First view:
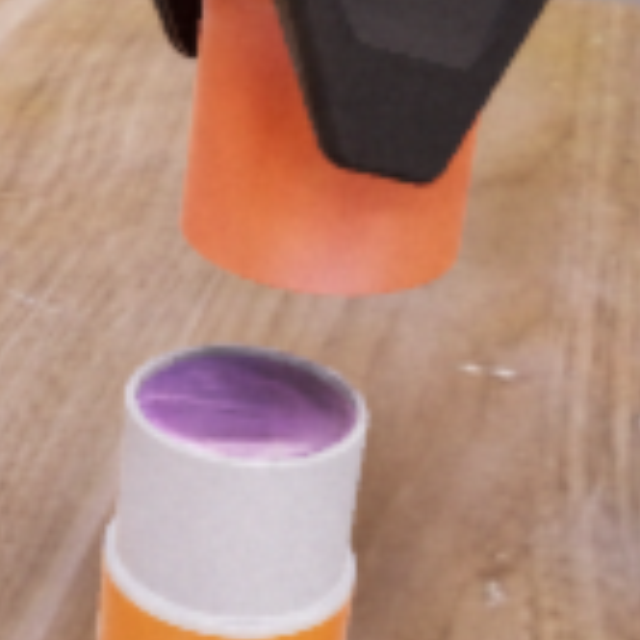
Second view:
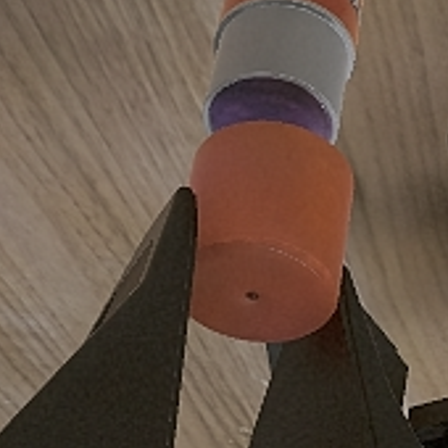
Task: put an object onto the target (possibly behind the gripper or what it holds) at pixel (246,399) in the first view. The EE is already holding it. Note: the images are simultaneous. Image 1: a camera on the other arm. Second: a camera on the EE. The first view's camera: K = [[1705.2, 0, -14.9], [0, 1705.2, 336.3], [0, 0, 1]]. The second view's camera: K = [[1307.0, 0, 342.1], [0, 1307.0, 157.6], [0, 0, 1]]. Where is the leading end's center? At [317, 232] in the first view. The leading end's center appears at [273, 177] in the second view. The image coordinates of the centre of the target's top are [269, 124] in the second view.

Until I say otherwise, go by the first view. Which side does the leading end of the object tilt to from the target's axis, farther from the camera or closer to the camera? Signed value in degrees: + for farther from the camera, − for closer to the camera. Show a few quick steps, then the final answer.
Leading end at [317, 232]
10 mm back along its center line: [330, 138]
If it were straight, that would be at [330, 137]
The difference has a component of 0.5 px closer to the camera
At about 3.77 px/mm, that's 0.5 / 3.77 = 0.1 mm
Its tail end leans asin(0.1 / 10) = 1° that way, so its leading end points farther from the camera
So: 1

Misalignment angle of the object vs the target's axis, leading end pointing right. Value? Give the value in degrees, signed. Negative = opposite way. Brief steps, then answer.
Leading end at [317, 232]
10 mm back along its center line: [330, 138]
If it were straight, that would be at [330, 137]
The difference has a component of 0.2 px right
At about 10.64 px/mm, that's 0.2 / 10.64 = 0.0 mm
Its tail end leans asin(0.0 / 10) = 0° that way
So: 0

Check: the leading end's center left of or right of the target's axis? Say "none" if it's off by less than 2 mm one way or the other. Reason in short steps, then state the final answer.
Leading end at [317, 232], target at [246, 399]
Gap along the axis ≈ 17.8 mm
Pushed straight on, it lands at [297, 388]
Its miss has a component of 49.6 px right
Scale that way ≈ 9.88 px/mm
Offset = 49.6 / 9.88 = 5.0 mm
So: right

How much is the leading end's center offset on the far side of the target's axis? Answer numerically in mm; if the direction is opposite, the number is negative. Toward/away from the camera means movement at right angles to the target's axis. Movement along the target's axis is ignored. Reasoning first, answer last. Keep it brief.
The first view: leading end at [317, 232], target at [246, 399]
The second view: leading end at [273, 177], target at [269, 124]
Let g be the gap along the axis, d the offset away from the first view's camera, and s the offset to the right in the first view
s ≈ 5.0 mm
In the first view it looks 17.1 mm out along the axis: 0.87 g + 0.5 d - 0.01 s = 17.1
In the second view it looks 8.6 mm out along the axis: 0.71 g - 0.59 d - 0.39 s = 8.6
Solving: g = 17.7 mm, d = 3.5 mm
So: 3.5
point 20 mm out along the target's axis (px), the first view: [266, 221]
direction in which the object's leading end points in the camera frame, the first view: [-0.03, 0.87, 0.49]
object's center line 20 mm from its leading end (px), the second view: [256, 272]
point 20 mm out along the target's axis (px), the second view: [253, 207]
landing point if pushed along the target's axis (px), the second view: [286, 104]

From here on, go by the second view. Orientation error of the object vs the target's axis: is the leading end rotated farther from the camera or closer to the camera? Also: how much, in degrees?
closer, 1 degree
